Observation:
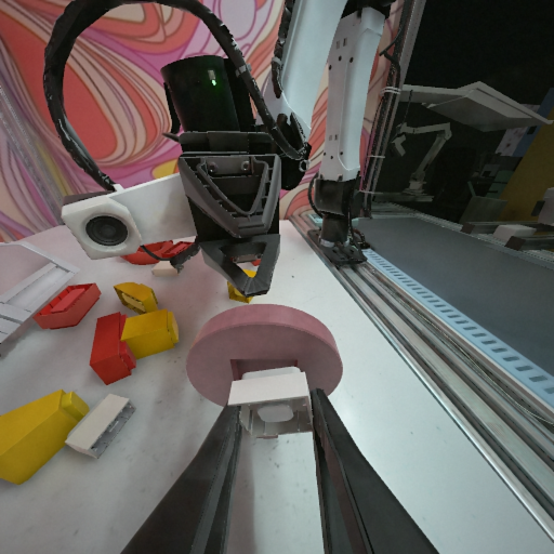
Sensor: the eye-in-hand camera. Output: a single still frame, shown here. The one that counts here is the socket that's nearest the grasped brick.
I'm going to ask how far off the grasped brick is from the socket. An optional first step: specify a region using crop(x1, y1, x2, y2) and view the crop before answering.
crop(170, 290, 370, 490)
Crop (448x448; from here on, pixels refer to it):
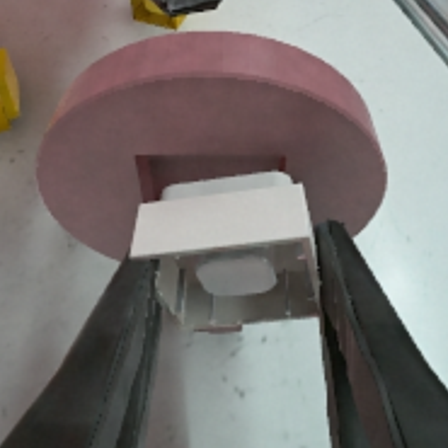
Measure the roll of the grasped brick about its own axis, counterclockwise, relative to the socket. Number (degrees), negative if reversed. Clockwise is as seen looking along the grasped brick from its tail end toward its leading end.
+12.3
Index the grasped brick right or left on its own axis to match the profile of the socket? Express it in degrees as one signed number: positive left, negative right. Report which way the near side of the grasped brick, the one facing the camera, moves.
-12.3
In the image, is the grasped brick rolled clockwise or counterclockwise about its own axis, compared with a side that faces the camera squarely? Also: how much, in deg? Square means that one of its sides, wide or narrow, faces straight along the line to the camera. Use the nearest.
11.8° counterclockwise
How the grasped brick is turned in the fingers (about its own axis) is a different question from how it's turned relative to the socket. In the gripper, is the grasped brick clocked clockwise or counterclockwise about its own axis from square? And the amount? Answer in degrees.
12.2° counterclockwise
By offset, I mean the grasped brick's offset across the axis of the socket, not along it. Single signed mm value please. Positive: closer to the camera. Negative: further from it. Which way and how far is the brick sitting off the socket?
4.5
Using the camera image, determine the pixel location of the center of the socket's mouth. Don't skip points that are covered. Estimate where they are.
(212, 198)
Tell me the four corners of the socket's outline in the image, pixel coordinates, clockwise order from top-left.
(134, 155), (286, 156), (277, 235), (149, 235)
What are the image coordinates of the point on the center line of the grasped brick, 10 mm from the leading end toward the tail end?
(236, 264)
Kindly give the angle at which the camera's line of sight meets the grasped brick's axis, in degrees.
60.9
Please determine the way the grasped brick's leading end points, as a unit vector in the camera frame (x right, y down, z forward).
[-0.01, -0.52, 0.86]
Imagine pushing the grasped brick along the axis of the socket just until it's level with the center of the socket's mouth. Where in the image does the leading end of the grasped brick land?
(236, 188)
